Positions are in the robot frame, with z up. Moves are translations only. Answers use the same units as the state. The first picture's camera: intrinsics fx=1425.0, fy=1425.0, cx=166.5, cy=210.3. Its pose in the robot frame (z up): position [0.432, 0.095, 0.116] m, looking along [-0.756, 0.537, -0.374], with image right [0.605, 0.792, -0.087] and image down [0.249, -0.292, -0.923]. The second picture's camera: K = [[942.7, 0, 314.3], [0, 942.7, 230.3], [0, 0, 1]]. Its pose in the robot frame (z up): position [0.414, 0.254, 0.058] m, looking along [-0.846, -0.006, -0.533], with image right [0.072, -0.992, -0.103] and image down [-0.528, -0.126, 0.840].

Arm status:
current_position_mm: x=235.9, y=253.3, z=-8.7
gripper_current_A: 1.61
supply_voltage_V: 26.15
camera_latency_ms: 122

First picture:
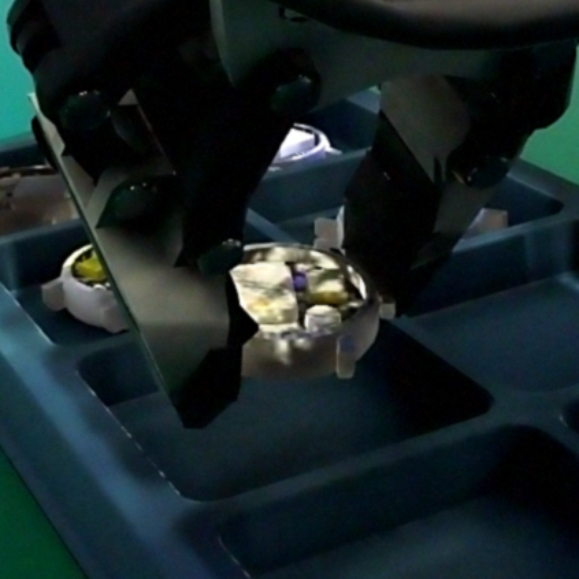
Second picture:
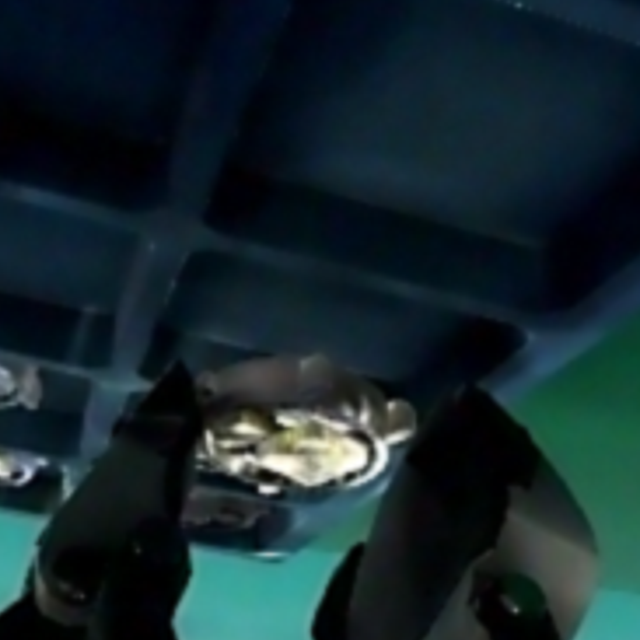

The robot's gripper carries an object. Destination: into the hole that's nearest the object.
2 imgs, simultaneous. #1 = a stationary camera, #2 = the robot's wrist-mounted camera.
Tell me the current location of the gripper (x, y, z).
x=235.9, y=253.3, z=-8.7
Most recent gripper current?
1.61 A
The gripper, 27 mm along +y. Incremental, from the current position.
x=0.0, y=27.0, z=0.0
